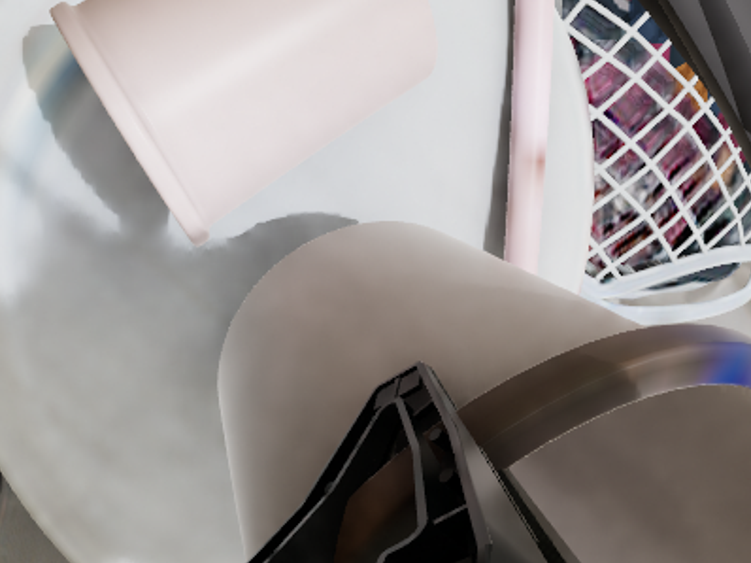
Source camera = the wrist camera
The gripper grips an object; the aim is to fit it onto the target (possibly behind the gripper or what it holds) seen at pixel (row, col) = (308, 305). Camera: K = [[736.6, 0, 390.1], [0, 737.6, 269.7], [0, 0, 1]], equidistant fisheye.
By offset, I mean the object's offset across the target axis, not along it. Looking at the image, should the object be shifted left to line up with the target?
Yes

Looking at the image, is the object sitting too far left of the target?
No

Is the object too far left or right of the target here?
right

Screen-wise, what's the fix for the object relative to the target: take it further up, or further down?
Take it further up on the screen.
